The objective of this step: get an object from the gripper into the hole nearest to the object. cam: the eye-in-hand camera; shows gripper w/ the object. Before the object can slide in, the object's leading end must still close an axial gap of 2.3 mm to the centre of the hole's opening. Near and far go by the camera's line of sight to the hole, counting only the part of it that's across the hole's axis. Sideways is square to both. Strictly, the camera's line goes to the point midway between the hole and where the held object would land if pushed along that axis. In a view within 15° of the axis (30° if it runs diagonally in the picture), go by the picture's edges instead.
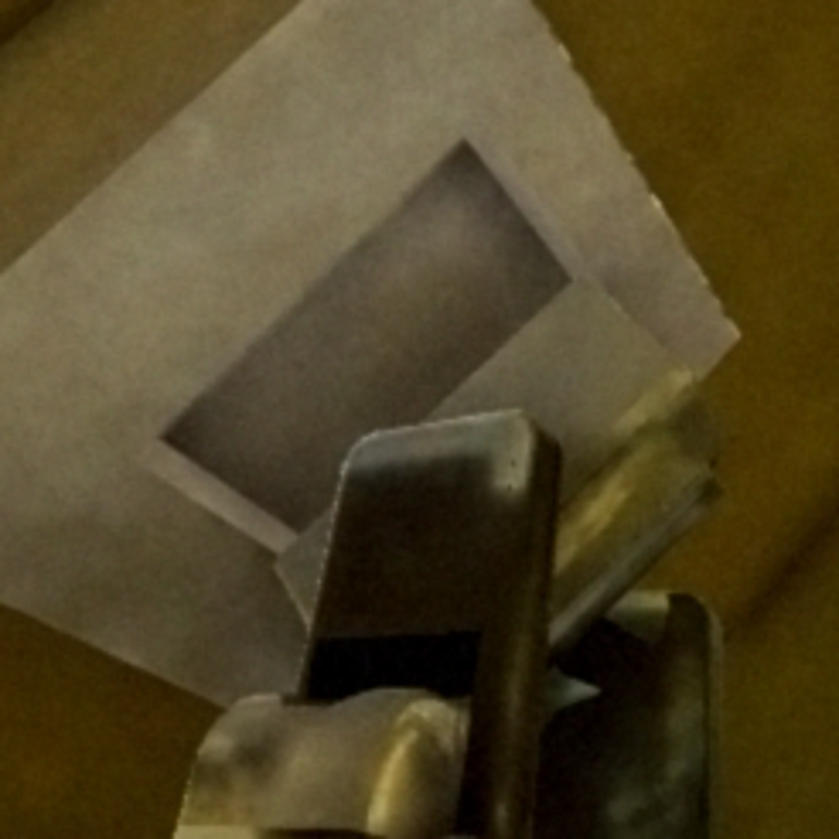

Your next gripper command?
Tilt the object's back end 4° toward the top of the picture, pivoting on its leading end. Move the object 1 mm toward the top of the picture and 20 mm toward the viewer. Then guide it straight in.

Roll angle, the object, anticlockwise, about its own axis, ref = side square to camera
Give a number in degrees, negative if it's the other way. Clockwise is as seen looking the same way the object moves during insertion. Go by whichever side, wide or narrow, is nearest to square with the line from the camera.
4

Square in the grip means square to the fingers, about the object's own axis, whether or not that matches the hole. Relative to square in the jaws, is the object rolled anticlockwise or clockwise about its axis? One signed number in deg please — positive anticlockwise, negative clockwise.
0

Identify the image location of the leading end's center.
(515, 493)

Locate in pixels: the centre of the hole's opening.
(430, 392)

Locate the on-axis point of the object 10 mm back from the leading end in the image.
(562, 550)

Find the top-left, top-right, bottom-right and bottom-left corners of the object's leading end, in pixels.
(267, 560), (578, 270), (704, 442), (462, 682)

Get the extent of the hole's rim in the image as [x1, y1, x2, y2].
[132, 117, 646, 625]

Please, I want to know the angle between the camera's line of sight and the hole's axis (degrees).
46

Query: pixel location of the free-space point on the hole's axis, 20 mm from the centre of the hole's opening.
(539, 499)

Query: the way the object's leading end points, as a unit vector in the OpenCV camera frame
[-0.57, -0.45, 0.69]

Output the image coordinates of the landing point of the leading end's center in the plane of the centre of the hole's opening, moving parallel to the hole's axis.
(504, 482)

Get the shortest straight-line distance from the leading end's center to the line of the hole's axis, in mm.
20
